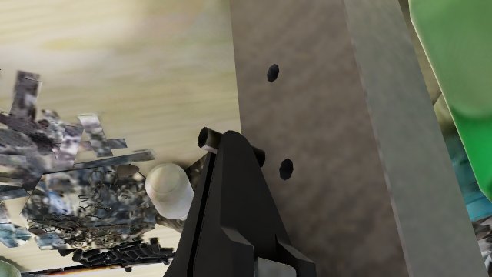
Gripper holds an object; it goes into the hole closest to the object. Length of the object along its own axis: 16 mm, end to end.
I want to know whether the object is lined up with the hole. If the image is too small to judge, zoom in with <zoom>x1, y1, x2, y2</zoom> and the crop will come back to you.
<zoom>170, 70, 320, 220</zoom>
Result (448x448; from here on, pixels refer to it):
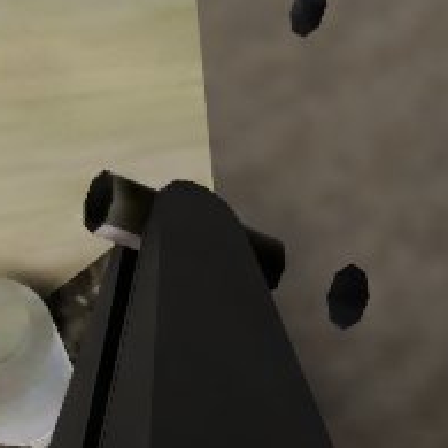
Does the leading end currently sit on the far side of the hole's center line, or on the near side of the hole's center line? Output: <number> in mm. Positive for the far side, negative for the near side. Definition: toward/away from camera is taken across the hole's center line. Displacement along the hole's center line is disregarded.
-3
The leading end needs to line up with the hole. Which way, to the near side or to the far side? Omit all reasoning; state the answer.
Far side
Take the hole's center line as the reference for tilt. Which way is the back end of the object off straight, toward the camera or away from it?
Away from the camera, by 5°.
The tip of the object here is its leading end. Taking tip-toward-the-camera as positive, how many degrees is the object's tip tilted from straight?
5 degrees
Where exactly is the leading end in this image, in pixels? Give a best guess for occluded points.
[269, 266]
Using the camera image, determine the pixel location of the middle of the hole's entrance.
[347, 296]
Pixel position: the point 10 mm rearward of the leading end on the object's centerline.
[167, 227]
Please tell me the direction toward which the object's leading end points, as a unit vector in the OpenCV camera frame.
[0.80, 0.32, 0.51]
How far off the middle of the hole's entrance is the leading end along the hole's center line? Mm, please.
11 mm
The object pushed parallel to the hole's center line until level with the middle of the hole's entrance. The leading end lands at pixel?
[366, 304]
